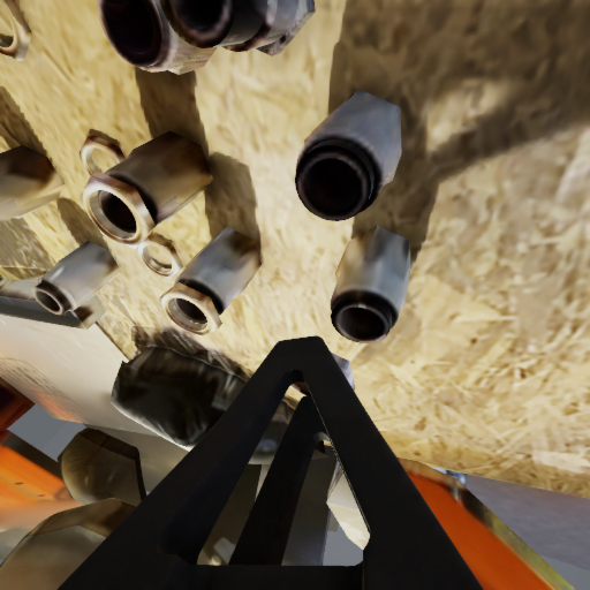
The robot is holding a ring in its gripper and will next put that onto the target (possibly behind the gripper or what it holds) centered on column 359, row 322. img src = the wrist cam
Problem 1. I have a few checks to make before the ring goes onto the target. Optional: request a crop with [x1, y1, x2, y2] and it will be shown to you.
[220, 260, 390, 430]
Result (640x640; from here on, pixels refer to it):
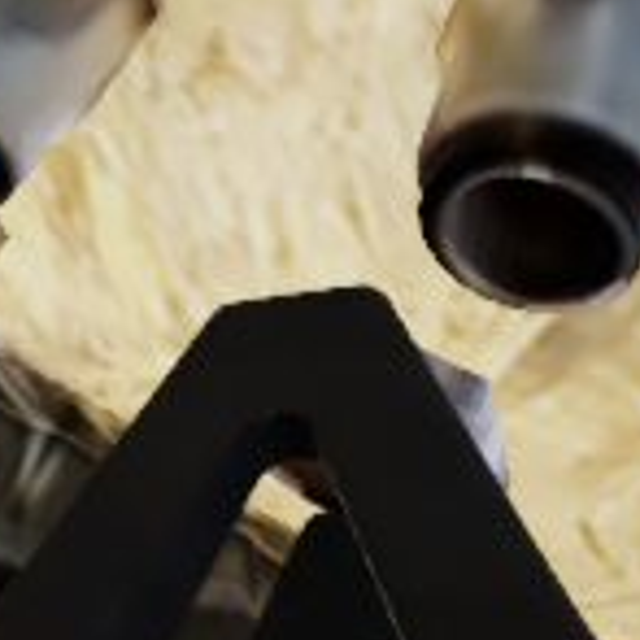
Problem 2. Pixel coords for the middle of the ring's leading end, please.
(363, 411)
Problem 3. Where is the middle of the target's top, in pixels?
(527, 235)
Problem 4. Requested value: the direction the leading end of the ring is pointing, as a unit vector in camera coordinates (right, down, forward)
[0.33, -0.67, 0.66]
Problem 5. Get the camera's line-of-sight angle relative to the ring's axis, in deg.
58
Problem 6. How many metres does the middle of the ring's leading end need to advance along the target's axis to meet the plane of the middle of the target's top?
0.0182 m
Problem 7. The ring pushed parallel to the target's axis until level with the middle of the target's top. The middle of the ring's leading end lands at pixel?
(416, 268)
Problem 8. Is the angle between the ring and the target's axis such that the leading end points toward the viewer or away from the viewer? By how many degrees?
3 deg toward
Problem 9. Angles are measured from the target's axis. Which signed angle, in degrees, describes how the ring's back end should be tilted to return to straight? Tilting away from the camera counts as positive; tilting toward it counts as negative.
-3°
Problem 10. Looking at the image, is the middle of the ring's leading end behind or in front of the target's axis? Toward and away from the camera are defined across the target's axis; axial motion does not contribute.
behind
